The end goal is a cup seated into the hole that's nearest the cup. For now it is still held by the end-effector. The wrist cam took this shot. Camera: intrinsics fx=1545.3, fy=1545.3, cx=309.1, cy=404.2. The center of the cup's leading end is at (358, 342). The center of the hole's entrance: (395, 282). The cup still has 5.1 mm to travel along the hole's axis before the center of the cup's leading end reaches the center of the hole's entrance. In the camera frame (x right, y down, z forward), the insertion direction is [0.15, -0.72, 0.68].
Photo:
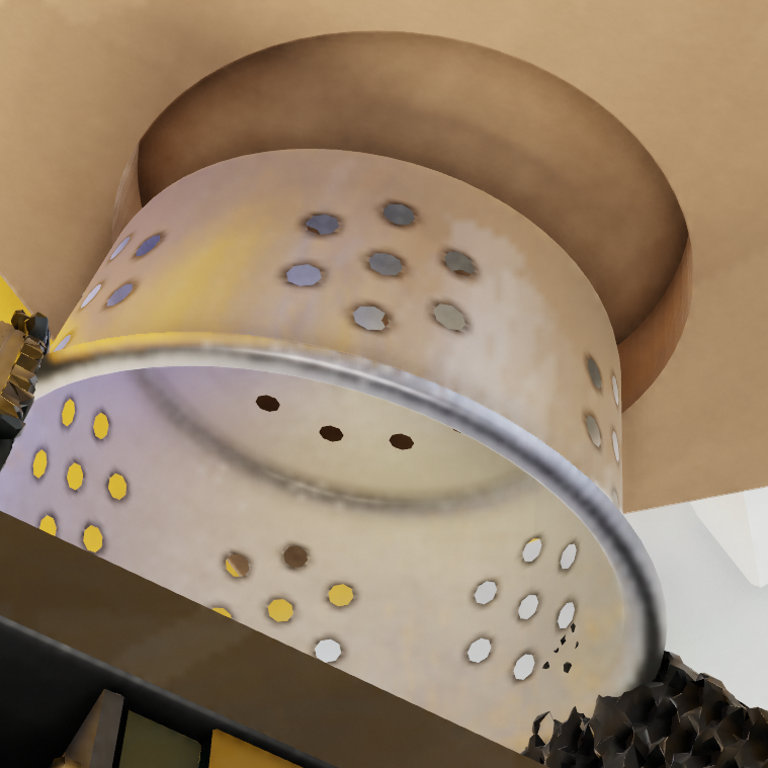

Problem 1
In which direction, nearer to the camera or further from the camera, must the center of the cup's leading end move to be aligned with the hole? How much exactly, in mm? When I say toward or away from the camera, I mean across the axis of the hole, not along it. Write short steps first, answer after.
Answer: Leading end at (358, 342), hole at (395, 282)
Gap along the axis ≈ 5.1 mm
Pushed straight in, it lands at (364, 312)
Its miss has a component of 35.5 px further from the camera
Scale that way ≈ 6.36 px/mm
Offset = 35.5 / 6.36 = 5.6 mm
So: 5.6 mm nearer
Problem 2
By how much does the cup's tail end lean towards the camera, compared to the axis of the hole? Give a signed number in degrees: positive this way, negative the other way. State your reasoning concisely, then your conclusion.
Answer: Leading end at (358, 342)
30 mm back along its center line: (300, 552)
If it were straight, that would be at (319, 545)
The difference has a component of 11.1 px further from the camera
At about 6.0 px/mm, that's 11.1 / 6.0 = 1.8 mm
Its tail end leans asin(1.8 / 30) = 3° that way, so its leading end points nearer to the camera
So: -3
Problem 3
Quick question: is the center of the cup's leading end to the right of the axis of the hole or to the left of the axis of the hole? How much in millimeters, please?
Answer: 2.9 mm left
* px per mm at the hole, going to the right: 8.7
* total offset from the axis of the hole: 6.3 mm
